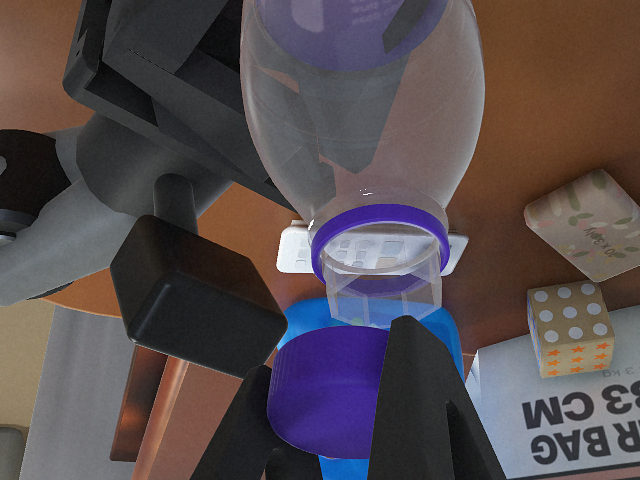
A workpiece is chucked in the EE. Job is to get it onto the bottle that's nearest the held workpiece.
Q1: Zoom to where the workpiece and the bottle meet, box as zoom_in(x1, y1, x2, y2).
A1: zoom_in(200, 100, 580, 480)
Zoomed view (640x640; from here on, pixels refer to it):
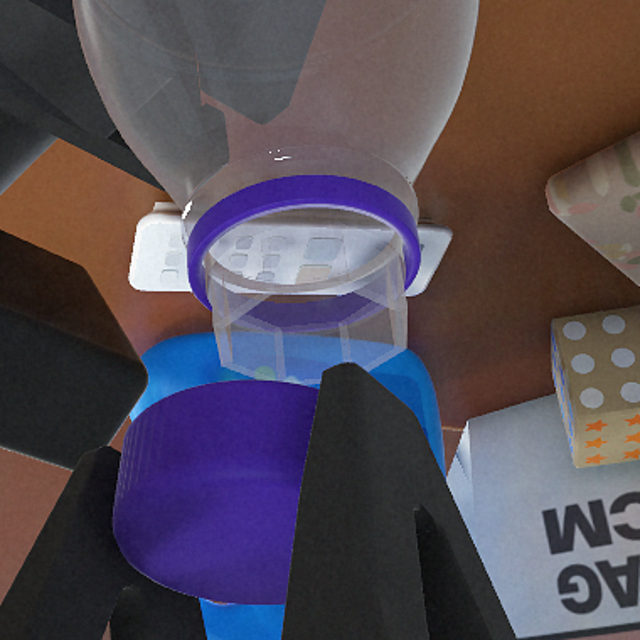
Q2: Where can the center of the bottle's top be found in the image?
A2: (311, 338)
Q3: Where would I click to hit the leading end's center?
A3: (256, 454)
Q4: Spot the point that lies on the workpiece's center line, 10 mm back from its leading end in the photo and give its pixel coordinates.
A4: (254, 537)
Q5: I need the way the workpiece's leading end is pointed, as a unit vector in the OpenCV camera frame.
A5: [0.04, -0.75, 0.66]
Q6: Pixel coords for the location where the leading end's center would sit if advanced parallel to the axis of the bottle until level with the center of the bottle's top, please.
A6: (247, 329)
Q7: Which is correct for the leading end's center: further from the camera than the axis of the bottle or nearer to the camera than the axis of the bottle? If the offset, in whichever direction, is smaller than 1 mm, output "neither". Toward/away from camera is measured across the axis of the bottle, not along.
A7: nearer
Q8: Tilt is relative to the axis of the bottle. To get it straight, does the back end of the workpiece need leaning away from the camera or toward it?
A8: Away from the camera
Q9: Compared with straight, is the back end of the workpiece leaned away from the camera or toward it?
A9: Toward the camera
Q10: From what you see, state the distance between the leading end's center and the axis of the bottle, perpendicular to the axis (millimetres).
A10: 8.2 mm
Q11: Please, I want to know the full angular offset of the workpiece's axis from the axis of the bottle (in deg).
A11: 7 degrees
